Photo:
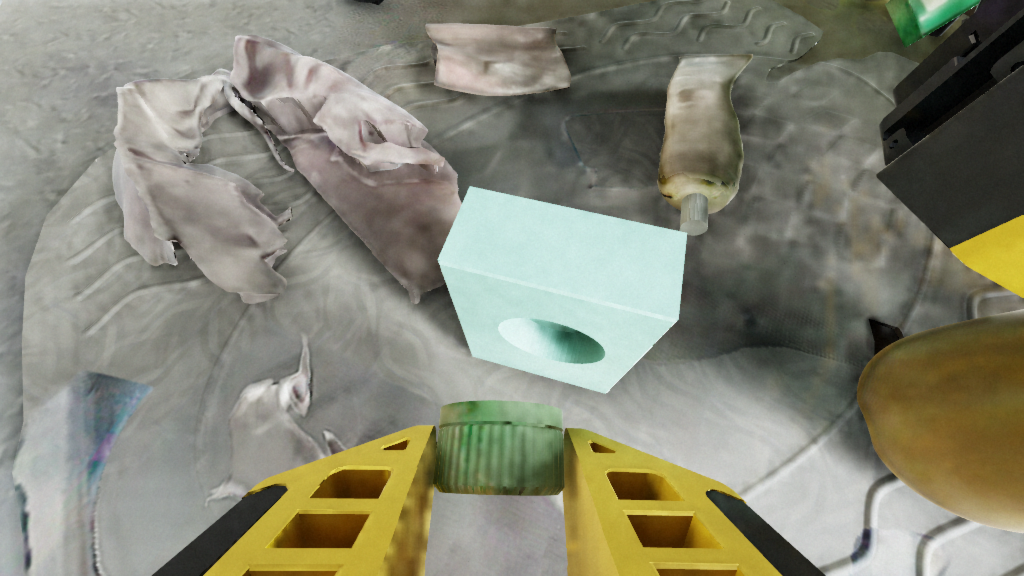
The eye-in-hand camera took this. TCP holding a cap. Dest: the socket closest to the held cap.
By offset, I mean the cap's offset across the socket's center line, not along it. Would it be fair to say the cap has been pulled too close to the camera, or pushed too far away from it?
pulled
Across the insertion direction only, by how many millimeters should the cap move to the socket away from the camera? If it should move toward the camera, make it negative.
+7.7 mm
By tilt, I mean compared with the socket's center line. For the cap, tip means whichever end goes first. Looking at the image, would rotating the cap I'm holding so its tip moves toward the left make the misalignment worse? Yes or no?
Yes
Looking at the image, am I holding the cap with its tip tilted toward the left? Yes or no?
Yes
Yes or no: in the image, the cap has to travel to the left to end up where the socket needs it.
No
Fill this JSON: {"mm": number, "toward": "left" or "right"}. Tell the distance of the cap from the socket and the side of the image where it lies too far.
{"mm": 7.4, "toward": "left"}
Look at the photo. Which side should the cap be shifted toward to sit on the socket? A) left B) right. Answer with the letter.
B
